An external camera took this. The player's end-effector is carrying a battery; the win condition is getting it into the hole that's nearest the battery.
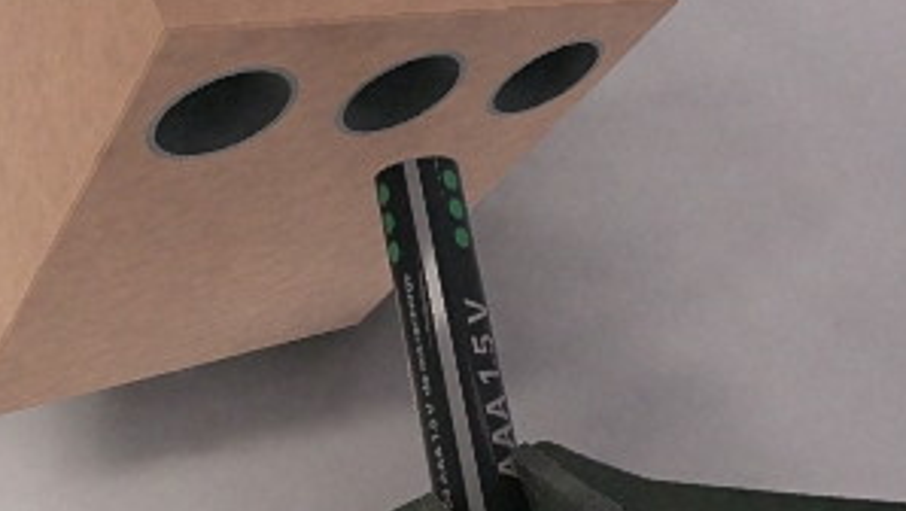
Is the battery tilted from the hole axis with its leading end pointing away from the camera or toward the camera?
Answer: toward

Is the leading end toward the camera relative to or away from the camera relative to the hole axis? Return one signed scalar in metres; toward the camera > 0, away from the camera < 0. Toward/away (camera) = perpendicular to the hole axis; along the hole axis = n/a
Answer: 0.0016

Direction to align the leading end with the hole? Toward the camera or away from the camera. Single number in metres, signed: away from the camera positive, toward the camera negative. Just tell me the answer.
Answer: 0.0016

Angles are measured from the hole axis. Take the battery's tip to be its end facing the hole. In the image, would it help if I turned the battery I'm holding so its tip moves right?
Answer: No

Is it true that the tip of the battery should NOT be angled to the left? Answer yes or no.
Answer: no

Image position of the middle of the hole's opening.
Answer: (402, 94)

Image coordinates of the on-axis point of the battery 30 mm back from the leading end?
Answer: (465, 420)

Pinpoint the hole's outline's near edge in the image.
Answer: (389, 69)

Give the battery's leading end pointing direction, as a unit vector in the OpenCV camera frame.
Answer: [-0.17, -0.93, 0.32]
